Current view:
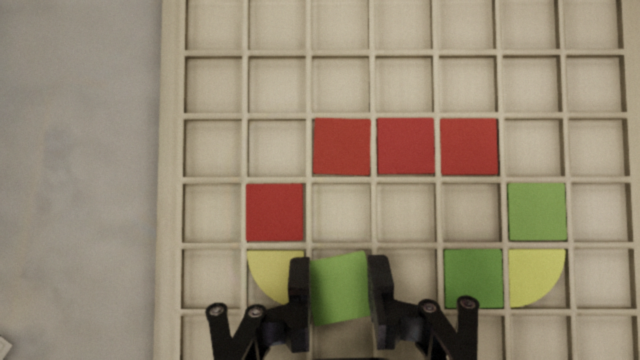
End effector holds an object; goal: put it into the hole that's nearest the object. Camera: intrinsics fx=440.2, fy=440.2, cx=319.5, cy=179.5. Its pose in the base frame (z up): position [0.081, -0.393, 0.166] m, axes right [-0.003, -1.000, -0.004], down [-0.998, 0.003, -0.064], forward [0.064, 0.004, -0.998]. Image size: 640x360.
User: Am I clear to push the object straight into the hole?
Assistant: No. Turn the object 11 deg clockwise, as seen from its rear end. Shift the object 1.8 mm to the right and 0.9 mm toward the top of the picture. Then slide it straight in.
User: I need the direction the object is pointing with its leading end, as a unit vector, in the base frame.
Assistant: [0.02, 0.00, -1.00]
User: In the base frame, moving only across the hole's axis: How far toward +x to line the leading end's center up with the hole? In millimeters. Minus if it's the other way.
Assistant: 0.8
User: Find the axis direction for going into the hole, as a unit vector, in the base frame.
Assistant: [0.00, 0.00, -1.00]
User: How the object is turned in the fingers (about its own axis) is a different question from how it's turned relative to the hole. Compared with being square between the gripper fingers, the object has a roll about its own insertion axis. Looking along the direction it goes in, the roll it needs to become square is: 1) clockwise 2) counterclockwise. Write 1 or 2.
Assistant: 1
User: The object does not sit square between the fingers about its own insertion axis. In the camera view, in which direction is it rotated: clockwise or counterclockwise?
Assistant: Counterclockwise
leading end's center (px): [339, 286]
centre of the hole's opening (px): [342, 278]
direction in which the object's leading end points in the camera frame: [0.01, 0.04, 1.00]
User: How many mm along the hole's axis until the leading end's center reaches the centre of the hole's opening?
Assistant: Unclear from nearly end-on: about 2 to 23 mm. A look from the side would settle it.
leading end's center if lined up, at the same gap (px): [343, 284]
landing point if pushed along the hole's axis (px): [338, 280]
